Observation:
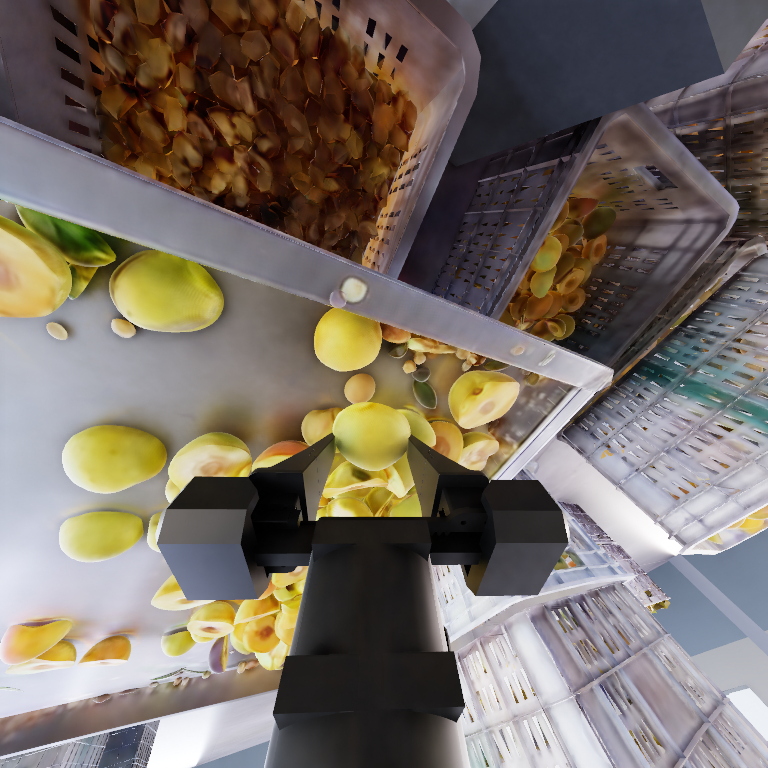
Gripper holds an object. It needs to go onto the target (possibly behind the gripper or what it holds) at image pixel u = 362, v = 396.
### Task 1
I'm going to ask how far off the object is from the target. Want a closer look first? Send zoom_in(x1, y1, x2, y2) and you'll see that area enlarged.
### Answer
zoom_in(310, 360, 420, 470)
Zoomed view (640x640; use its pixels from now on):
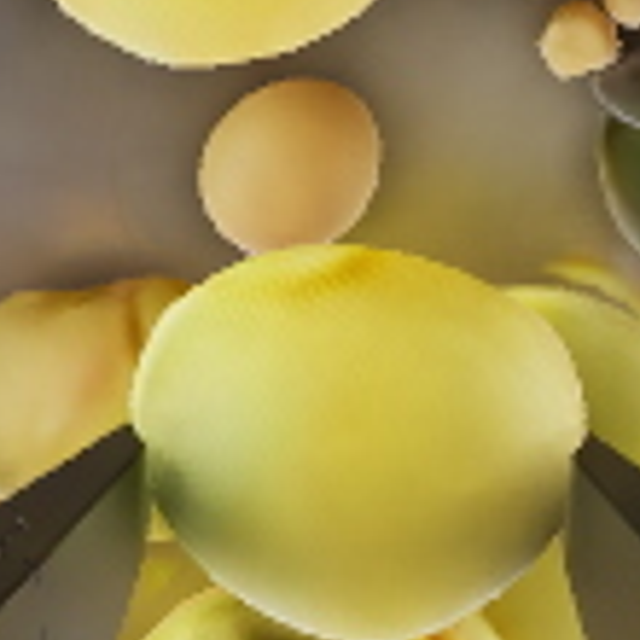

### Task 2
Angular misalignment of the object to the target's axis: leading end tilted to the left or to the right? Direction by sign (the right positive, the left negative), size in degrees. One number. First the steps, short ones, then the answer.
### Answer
Leading end at [356, 418]
30 mm back along its center line: [355, 566]
If it were straight, that would be at [402, 584]
The difference has a component of 40.3 px to the left
At about 7.99 px/mm, that's 40.3 / 7.99 = 5.0 mm
Its back end leans asin(5.0 / 30) = 10° that way, so its leading end points to the right
Answer: 10

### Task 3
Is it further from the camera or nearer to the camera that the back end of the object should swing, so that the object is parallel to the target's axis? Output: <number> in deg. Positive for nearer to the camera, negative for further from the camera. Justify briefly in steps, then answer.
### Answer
If it were straight, the object would be seen about 46° from end-on
It's seen about 37° from end-on
Its back end leans 46 - 37 = 9° nearer to the camera, so its leading end points further from the camera
Answer: -9

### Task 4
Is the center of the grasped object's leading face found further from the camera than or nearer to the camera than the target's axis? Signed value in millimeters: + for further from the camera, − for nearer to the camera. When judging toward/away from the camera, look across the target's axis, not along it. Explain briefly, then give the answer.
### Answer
Leading end at [356, 418], target at [303, 211]
Gap along the axis ≈ 41.7 mm
Pushed straight on, it lands at [307, 243]
Its miss has a component of 32.5 px further from the camera
Scale that way ≈ 4.74 px/mm
Offset = 32.5 / 4.74 = 6.9 mm
Answer: 6.9
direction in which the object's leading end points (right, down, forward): [-0.04, -0.44, 0.90]
